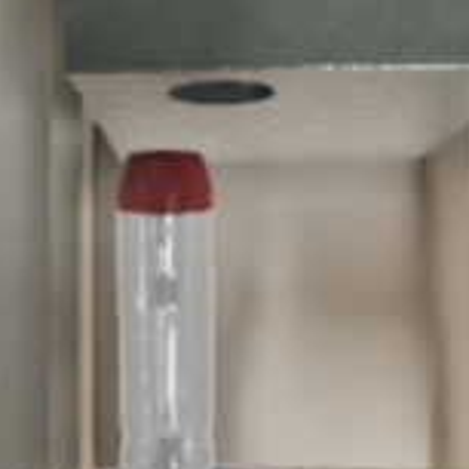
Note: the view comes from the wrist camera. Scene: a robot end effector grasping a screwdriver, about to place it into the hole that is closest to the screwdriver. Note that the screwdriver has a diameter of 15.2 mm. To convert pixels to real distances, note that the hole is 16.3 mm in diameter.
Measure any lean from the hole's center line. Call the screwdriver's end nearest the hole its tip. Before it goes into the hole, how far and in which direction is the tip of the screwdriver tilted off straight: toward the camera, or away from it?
13° toward the camera
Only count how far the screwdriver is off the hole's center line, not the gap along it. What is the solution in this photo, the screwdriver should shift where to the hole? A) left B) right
B
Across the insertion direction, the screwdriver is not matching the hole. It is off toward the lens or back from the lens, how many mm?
Back from the lens, 5.1 mm.
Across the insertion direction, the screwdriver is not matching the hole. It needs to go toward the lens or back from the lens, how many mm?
Toward the lens, 5.1 mm.
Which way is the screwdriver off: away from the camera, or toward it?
away
